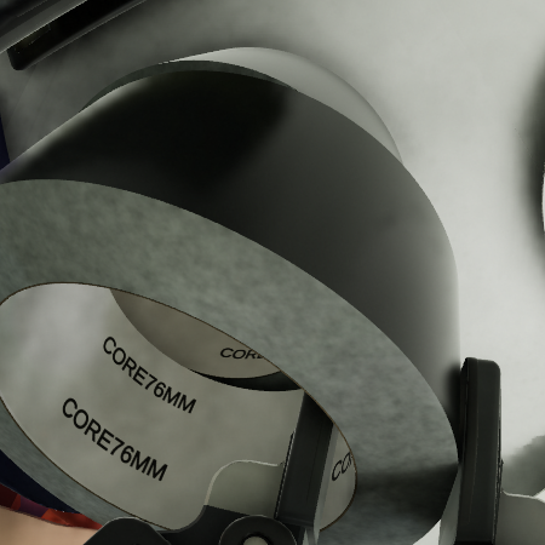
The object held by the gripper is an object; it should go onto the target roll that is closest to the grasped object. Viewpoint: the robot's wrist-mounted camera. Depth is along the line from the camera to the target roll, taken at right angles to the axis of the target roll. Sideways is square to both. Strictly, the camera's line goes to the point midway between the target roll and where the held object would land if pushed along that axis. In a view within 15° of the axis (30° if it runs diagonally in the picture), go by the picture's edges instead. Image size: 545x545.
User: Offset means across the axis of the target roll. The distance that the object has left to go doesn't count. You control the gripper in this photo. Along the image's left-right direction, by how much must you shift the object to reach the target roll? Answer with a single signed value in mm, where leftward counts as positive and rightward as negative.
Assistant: +9.4 mm
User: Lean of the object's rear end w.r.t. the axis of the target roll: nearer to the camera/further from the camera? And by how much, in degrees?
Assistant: Further, 10°
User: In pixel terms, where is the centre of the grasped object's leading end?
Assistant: (231, 287)
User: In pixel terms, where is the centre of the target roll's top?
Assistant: (206, 261)
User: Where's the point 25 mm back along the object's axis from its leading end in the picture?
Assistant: (198, 354)
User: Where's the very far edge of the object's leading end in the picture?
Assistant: (149, 385)
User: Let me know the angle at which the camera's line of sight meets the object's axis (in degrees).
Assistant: 43°
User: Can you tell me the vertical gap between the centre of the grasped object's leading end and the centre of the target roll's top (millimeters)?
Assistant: 10.8 mm
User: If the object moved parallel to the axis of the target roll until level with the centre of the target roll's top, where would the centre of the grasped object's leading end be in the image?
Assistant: (243, 269)
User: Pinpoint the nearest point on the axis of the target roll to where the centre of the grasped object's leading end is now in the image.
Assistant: (191, 278)
